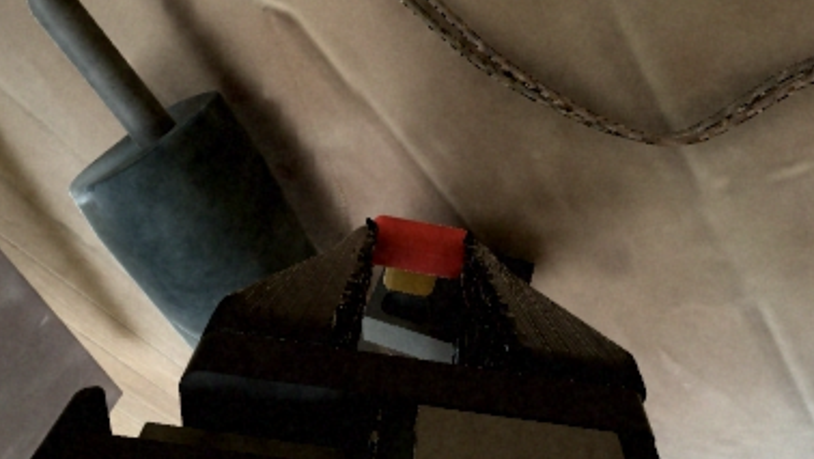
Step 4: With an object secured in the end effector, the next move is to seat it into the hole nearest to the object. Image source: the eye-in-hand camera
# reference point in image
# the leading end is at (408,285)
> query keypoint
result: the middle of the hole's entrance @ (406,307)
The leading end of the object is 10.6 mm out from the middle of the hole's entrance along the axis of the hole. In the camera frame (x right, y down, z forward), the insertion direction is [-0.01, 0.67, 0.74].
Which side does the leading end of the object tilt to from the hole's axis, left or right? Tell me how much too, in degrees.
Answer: 6° left

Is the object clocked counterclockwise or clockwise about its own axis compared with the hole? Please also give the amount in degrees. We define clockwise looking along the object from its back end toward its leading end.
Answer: 12° counterclockwise

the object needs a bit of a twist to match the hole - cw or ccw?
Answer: cw

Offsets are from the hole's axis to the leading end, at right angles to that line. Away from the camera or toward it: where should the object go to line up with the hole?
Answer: Toward it

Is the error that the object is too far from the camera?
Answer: Yes

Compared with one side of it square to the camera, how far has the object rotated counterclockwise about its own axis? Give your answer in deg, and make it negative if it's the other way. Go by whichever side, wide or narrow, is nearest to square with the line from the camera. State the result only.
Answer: 5

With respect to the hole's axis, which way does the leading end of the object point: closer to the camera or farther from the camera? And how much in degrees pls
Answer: 5° farther

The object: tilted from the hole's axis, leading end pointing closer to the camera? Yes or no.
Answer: No

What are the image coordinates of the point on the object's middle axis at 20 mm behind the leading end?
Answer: (415,253)

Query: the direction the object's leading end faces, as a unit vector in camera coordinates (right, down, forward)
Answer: [-0.11, 0.59, 0.80]

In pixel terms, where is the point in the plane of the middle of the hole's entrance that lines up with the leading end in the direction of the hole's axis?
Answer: (407,302)
